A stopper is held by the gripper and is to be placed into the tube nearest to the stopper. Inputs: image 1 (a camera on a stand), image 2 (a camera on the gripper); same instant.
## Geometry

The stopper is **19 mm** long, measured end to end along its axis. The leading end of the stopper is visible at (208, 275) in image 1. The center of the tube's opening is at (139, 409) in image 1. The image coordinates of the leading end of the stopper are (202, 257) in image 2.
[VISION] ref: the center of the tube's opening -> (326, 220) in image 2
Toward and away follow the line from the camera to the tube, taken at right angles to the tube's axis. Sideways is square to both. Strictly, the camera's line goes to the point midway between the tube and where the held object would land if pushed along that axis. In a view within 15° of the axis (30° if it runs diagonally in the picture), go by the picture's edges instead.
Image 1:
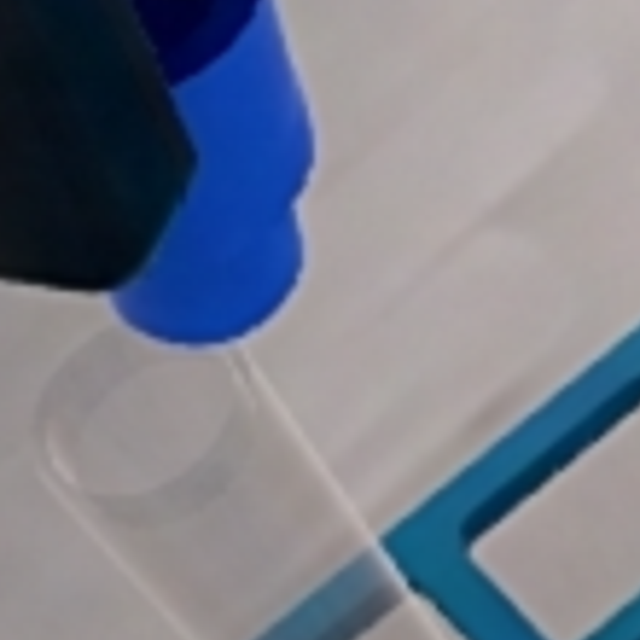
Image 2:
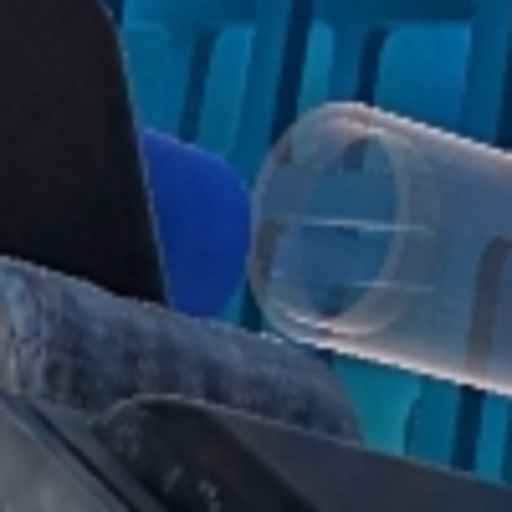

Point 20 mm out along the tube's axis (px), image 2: (9, 129)
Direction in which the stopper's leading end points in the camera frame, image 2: [0.84, 0.40, 0.37]
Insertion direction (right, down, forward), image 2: [0.77, 0.34, 0.54]
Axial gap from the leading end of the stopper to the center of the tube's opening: 1.7 mm
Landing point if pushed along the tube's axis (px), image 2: (227, 263)
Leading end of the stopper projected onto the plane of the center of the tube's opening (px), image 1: (222, 295)

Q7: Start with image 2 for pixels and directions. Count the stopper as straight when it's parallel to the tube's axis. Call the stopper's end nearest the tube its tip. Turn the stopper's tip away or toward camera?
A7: away

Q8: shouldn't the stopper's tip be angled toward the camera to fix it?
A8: no

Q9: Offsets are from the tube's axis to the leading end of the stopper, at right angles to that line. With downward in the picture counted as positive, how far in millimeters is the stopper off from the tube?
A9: +3.4 mm

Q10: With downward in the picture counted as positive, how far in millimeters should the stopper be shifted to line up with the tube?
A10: -3.4 mm

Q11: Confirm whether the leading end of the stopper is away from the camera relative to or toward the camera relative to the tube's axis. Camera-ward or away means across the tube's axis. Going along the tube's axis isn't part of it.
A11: Away

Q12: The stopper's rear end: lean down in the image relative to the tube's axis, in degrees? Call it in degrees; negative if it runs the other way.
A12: -4

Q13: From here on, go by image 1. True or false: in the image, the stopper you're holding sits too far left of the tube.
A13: False

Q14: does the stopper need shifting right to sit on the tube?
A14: no
